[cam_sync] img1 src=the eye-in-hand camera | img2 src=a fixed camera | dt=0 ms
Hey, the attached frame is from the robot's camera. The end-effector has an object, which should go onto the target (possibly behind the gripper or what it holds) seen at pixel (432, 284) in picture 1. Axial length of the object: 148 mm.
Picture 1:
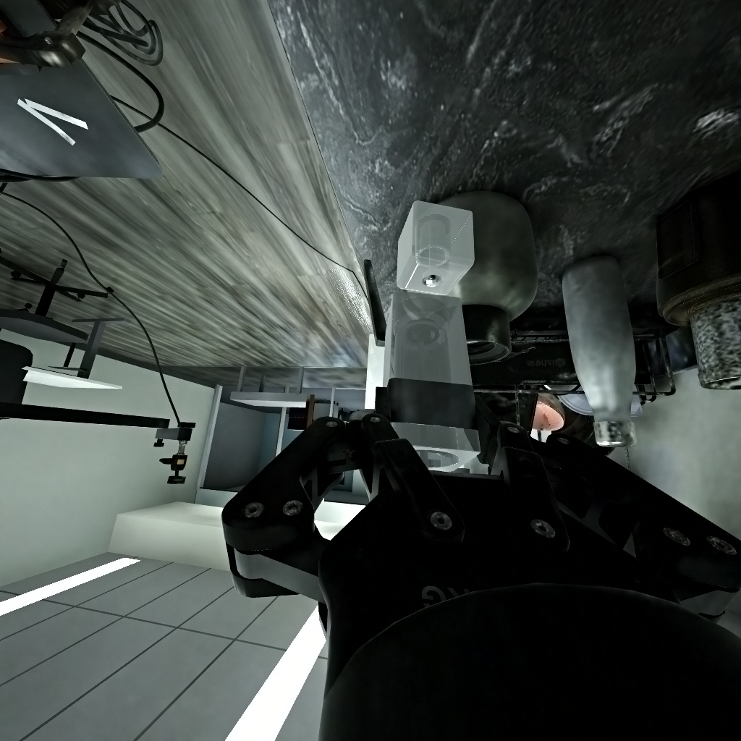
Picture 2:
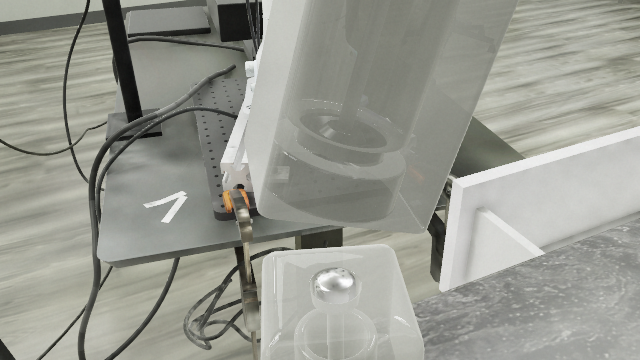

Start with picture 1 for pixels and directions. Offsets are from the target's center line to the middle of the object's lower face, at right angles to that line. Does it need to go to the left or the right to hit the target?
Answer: right

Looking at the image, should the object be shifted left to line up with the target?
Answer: No

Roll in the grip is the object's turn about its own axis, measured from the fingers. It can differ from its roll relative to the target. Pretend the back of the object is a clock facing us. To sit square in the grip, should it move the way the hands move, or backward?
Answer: It should move backward, 3°.

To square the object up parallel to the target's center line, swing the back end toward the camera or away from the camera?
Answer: Away

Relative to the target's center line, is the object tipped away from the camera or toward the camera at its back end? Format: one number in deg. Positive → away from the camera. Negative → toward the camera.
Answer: -16

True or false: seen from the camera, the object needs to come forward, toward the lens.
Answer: False

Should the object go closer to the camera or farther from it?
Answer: Farther

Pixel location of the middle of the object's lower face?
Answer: (420, 316)

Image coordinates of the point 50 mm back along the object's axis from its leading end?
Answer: (421, 374)

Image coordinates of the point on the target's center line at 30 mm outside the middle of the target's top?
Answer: (432, 320)

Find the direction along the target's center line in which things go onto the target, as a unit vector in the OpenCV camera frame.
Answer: [0.06, -0.96, 0.26]

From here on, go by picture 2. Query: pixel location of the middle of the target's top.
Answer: (335, 277)

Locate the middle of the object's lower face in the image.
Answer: (327, 183)

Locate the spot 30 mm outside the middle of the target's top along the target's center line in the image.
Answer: (334, 195)

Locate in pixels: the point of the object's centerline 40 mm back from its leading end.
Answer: (366, 51)

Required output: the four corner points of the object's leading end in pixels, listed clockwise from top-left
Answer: (242, 139), (377, 158), (428, 237), (257, 219)

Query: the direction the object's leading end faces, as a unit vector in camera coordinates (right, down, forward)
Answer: [-0.25, 0.87, 0.43]

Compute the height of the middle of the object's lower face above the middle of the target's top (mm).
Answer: 28.2 mm

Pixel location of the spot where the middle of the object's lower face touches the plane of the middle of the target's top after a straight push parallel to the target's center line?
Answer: (329, 258)

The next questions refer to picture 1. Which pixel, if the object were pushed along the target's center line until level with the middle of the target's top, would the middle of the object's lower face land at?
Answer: (420, 283)

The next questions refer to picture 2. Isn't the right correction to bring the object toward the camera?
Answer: Yes

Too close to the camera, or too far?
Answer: Too far.

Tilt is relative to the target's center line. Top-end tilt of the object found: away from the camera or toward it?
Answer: The top end is tilted 5° away from the camera.
